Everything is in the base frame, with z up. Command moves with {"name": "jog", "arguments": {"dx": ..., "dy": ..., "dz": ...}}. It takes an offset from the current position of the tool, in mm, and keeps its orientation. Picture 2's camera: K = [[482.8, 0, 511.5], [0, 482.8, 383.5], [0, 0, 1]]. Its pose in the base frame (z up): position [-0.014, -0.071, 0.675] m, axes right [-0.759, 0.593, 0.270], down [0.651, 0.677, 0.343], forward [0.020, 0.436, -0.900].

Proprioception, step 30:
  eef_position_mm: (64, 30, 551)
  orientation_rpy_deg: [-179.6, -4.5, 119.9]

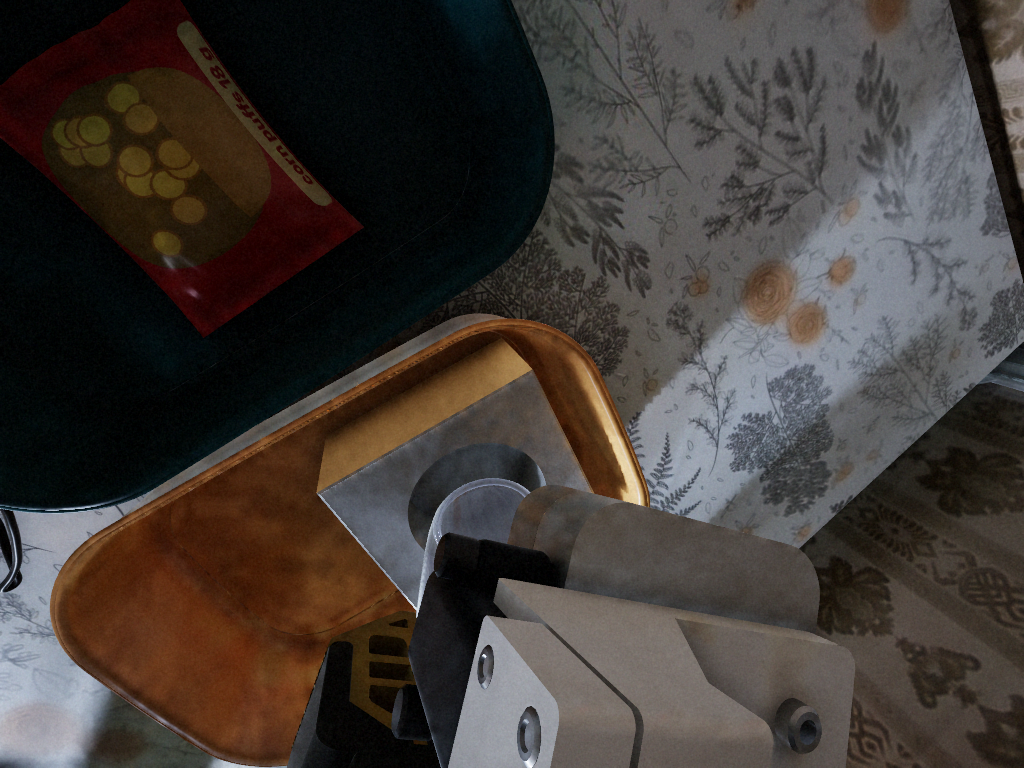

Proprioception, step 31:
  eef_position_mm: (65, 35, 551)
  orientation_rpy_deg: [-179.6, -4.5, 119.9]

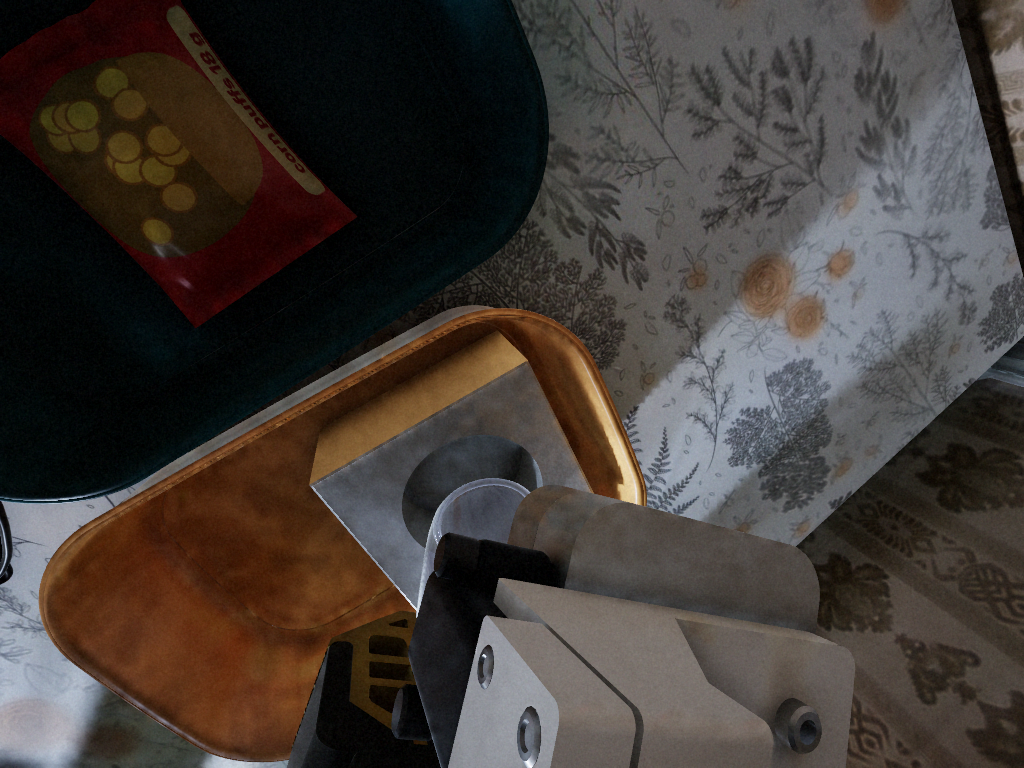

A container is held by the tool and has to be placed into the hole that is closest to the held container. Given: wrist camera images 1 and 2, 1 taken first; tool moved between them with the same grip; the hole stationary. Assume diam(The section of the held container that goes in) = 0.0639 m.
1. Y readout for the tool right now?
35 mm
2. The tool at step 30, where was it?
(64, 30, 551)
